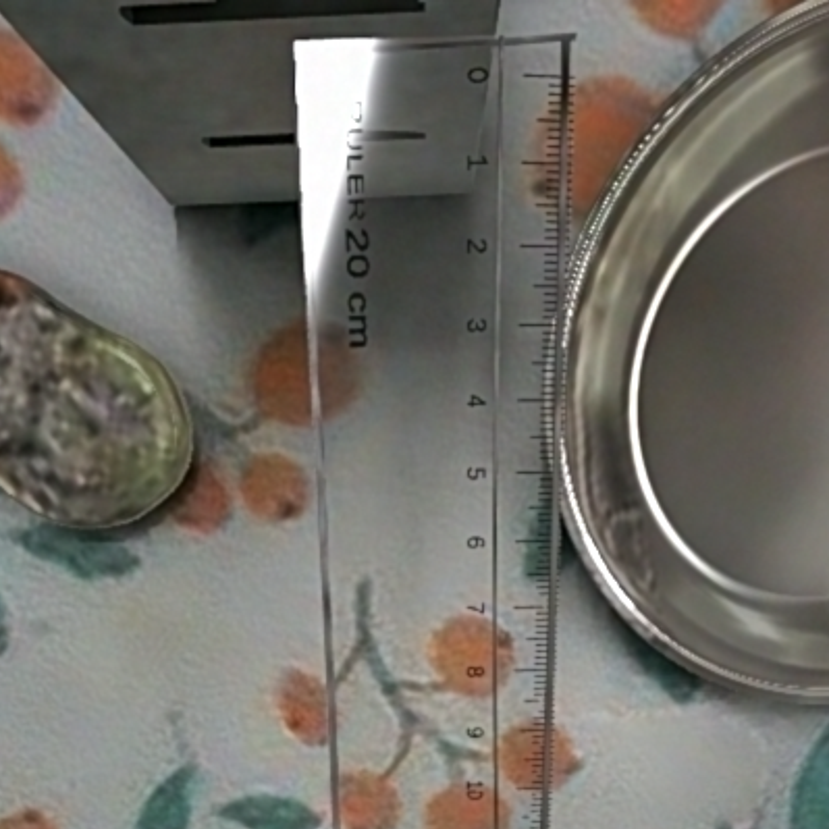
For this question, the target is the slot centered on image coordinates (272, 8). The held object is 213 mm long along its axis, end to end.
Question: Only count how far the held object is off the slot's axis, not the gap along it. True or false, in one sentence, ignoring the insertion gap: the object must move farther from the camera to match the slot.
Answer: True, it must move farther from the camera.
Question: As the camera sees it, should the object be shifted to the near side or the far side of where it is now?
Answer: the far side
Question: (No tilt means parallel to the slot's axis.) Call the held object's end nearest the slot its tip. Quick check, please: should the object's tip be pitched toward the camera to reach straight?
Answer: Yes
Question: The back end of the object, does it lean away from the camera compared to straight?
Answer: No
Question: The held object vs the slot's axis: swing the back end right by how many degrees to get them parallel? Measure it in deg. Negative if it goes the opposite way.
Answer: 1
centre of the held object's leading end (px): x=432, y=35
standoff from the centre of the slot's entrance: 5.3 mm
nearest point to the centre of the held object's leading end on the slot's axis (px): x=275, y=56
